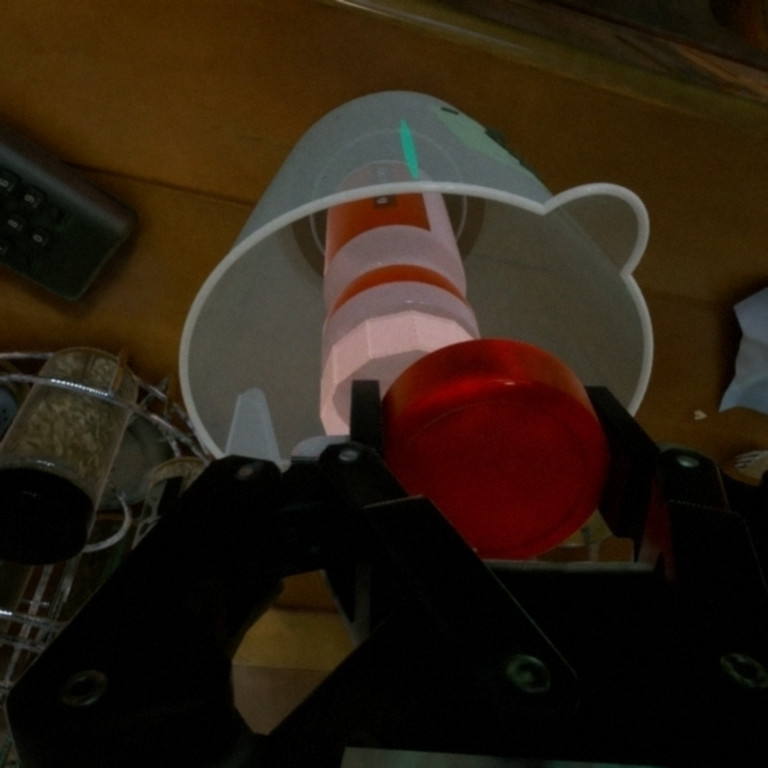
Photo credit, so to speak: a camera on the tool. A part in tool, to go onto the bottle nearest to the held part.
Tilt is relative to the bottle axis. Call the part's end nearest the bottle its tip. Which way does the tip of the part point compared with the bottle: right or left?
Right

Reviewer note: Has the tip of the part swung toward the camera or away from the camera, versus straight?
The tip has swung 10° away from the camera.

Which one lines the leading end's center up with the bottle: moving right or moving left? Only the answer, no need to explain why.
Left

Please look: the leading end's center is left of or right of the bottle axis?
Right
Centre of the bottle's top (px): (409, 417)
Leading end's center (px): (481, 434)
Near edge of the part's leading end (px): (467, 338)
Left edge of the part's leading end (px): (376, 451)
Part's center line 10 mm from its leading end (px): (486, 457)
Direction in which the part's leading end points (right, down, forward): [0.01, -0.50, 0.86]
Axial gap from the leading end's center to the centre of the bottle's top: 13 mm
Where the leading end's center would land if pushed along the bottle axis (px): (473, 400)
